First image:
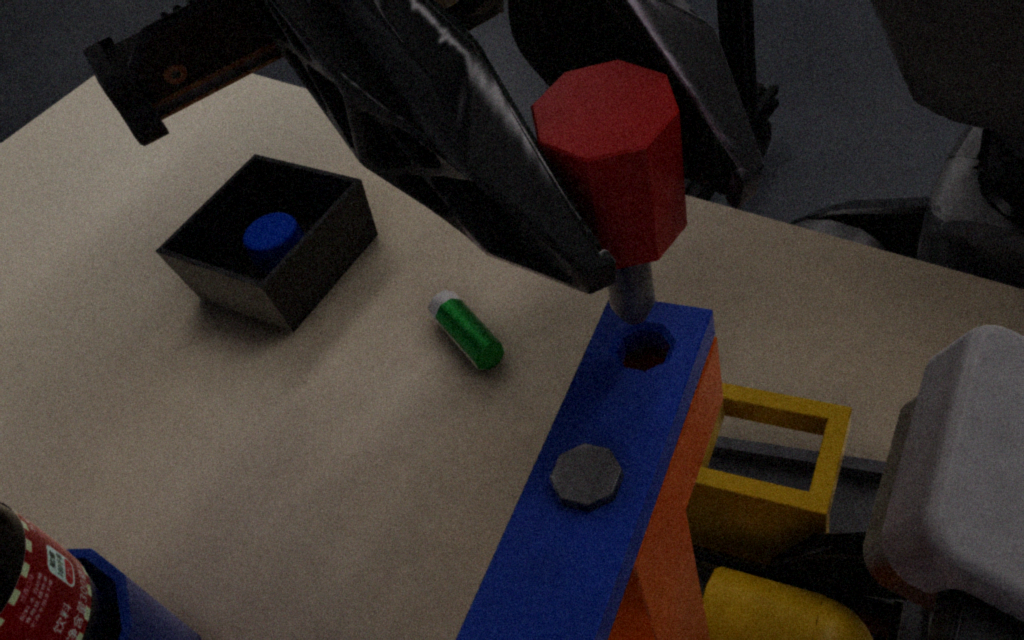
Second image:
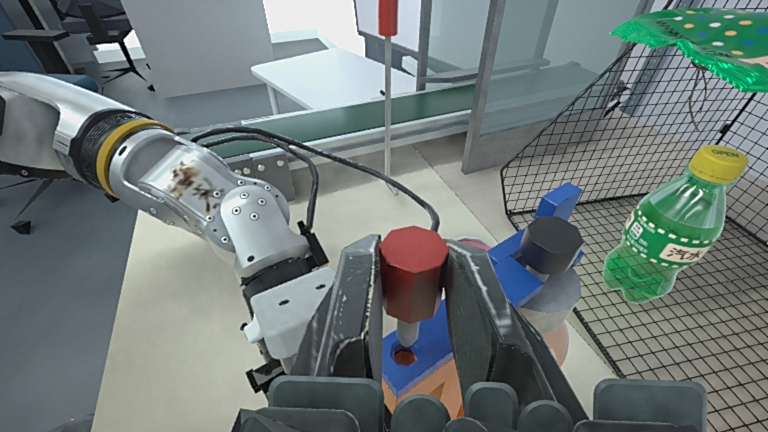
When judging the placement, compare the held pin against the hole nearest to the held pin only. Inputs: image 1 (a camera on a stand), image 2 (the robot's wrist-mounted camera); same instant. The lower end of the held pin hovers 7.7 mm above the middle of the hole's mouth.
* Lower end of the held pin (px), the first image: (634, 315)
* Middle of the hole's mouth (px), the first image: (642, 345)
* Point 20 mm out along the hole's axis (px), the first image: (624, 260)
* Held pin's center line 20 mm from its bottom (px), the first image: (621, 229)
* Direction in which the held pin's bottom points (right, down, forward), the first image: [0.20, 0.59, 0.78]
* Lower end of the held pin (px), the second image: (406, 341)
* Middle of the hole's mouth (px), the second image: (405, 352)
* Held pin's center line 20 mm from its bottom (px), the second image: (409, 302)
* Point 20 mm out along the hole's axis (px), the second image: (407, 321)
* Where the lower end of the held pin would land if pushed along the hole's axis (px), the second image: (405, 352)
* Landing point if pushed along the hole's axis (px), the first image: (640, 345)
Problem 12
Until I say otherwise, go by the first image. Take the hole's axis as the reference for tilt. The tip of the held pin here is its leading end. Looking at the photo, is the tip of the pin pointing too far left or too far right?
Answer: It's pointing too far left.
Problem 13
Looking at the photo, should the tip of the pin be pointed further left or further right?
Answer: It should be pointed further right.
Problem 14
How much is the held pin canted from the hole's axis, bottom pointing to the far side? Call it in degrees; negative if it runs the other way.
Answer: 4.8
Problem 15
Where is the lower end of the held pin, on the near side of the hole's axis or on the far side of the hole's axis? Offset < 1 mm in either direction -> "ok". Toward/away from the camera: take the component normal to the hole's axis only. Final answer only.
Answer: ok
